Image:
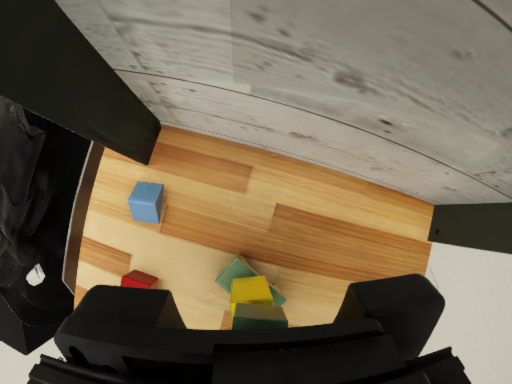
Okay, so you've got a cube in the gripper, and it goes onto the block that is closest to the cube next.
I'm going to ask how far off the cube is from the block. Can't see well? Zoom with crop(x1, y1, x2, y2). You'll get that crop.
crop(200, 270, 300, 370)
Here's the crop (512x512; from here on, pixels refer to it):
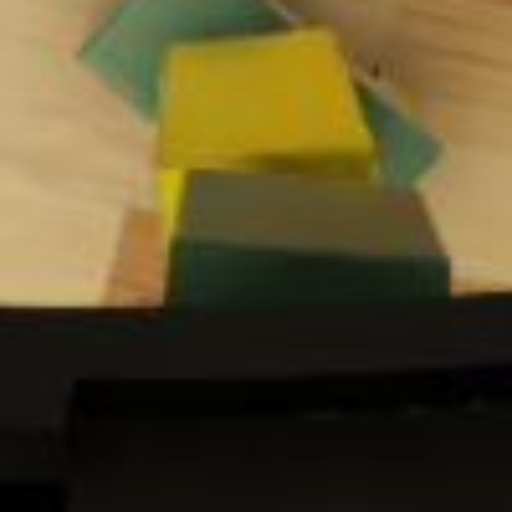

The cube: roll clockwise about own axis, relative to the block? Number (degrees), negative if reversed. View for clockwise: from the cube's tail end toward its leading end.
12.0

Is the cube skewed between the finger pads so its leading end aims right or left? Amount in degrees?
Left, 0.1 degrees

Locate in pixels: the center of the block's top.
x=273, y=255

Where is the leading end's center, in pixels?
x=290, y=283

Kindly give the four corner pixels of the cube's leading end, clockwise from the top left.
x=182, y=163, x=422, y=183, x=394, y=393, x=161, y=374

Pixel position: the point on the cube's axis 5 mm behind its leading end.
x=291, y=297

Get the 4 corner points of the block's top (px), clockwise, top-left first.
x=149, y=167, x=373, y=143, x=392, y=335, x=177, y=359

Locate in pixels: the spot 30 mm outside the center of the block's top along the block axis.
x=286, y=364

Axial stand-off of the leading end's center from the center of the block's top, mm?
8.8 mm

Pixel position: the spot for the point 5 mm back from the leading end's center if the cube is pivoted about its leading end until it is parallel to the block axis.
x=292, y=300

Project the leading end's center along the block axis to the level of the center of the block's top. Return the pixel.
x=286, y=255
